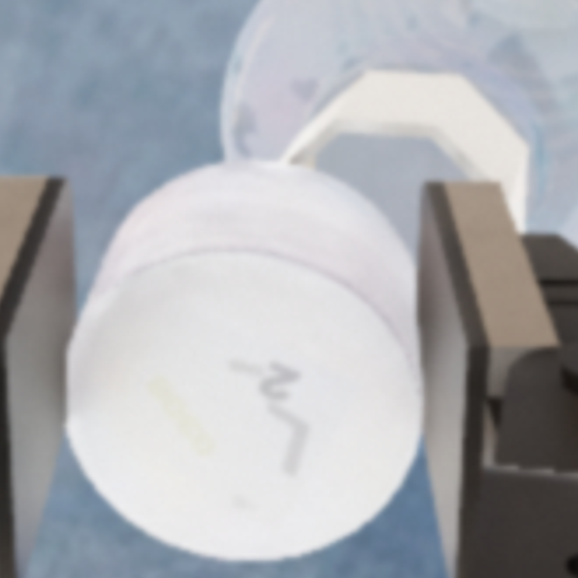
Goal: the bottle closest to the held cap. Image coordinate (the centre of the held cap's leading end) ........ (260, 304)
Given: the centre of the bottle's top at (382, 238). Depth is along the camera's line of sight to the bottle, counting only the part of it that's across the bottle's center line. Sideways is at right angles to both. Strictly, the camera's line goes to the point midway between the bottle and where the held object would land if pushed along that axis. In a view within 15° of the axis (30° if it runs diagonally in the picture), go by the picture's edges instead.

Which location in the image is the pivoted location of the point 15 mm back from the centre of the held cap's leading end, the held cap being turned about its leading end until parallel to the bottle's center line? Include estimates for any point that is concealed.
(221, 368)
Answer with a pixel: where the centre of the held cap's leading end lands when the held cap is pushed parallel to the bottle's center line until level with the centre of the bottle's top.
(281, 271)
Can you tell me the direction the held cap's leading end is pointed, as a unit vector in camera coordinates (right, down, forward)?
[0.08, -0.37, 0.92]
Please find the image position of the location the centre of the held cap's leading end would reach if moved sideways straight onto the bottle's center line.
(366, 270)
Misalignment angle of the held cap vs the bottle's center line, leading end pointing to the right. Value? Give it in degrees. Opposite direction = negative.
-10
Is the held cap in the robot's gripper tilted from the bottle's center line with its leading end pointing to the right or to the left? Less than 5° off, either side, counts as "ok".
left
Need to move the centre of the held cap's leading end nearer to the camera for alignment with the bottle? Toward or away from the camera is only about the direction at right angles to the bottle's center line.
yes
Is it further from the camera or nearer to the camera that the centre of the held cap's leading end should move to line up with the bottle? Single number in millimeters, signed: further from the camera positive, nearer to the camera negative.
-9.1
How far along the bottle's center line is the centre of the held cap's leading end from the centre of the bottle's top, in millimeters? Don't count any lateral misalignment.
8.9 mm
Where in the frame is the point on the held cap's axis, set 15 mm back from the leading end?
(246, 378)
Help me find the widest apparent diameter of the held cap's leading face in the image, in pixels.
323
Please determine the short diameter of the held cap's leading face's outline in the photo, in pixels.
285
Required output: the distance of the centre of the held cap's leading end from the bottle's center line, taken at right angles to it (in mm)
11.9
